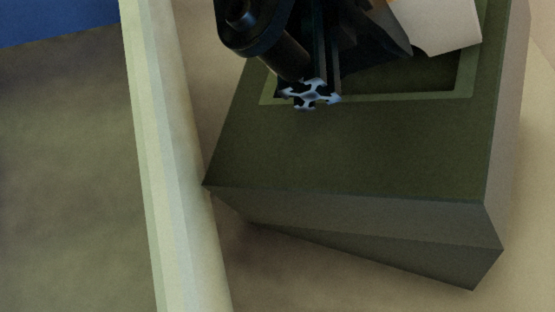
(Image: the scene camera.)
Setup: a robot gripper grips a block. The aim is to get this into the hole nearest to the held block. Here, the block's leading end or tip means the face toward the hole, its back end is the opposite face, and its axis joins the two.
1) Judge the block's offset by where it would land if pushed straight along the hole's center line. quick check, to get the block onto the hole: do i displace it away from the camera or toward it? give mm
toward the camera, 2.4 mm
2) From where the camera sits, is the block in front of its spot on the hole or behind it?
behind
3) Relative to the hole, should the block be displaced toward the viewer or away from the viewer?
Toward the viewer
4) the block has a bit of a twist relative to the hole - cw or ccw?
ccw
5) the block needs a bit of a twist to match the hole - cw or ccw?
cw
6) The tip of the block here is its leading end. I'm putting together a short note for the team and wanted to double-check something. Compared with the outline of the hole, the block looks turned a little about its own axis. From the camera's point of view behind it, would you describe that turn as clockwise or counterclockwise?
Counterclockwise
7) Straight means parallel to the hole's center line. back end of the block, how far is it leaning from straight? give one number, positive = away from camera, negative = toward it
-7°
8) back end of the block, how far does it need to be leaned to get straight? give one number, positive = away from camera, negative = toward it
+7°
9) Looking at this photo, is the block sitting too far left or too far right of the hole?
It's sitting too far right.
